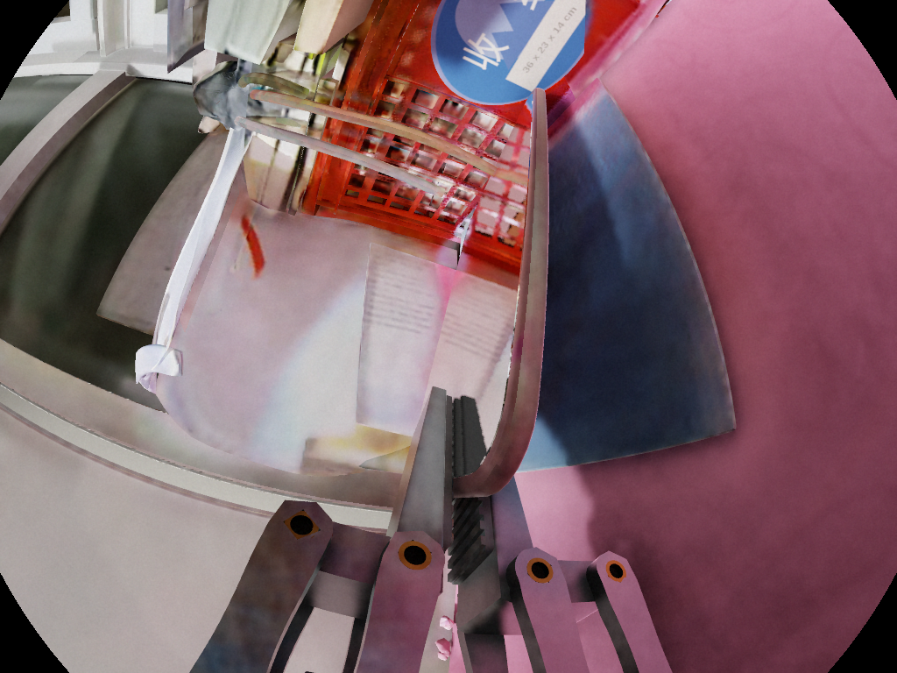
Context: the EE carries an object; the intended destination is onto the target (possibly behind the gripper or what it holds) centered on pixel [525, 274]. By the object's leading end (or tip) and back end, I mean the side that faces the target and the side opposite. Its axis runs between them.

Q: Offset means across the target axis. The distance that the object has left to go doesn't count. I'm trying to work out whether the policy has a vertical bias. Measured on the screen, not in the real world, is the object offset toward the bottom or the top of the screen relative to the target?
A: Bottom

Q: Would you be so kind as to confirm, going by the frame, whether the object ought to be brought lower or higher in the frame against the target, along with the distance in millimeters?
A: Higher, 8 mm

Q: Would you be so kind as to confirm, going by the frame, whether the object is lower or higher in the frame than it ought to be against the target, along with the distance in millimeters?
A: Lower, 8 mm

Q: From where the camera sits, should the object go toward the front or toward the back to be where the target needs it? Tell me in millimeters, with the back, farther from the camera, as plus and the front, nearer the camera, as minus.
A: +8 mm

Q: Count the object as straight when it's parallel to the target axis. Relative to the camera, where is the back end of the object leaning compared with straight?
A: Away from the camera

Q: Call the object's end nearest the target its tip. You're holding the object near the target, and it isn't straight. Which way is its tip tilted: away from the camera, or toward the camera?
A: toward

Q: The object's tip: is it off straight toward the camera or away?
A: Toward, by 13°.
